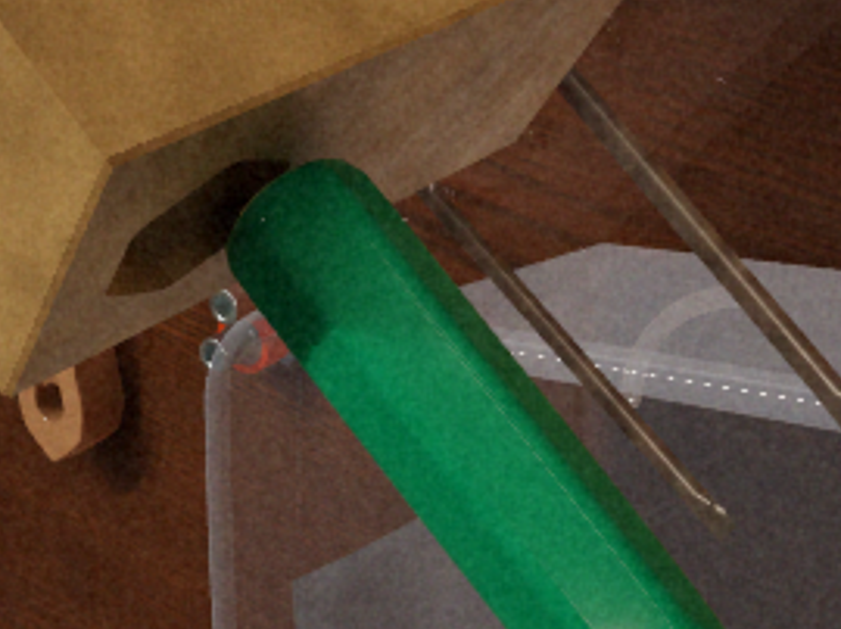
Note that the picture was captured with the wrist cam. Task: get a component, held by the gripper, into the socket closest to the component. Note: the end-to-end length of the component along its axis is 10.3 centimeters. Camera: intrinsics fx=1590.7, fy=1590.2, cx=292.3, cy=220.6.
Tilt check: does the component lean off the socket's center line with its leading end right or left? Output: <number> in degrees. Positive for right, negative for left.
+0.6

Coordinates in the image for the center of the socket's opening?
(199, 228)

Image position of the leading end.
(275, 192)

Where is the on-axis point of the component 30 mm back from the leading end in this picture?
(546, 538)

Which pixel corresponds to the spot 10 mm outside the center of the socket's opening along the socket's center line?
(284, 337)

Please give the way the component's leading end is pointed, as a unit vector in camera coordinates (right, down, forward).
[-0.59, -0.75, 0.28]

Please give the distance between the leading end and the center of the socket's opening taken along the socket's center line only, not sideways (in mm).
1.4 mm

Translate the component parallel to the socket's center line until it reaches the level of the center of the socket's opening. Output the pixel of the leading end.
(263, 178)

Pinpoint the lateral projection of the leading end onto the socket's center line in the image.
(210, 243)

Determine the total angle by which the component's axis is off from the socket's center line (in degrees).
0.6°
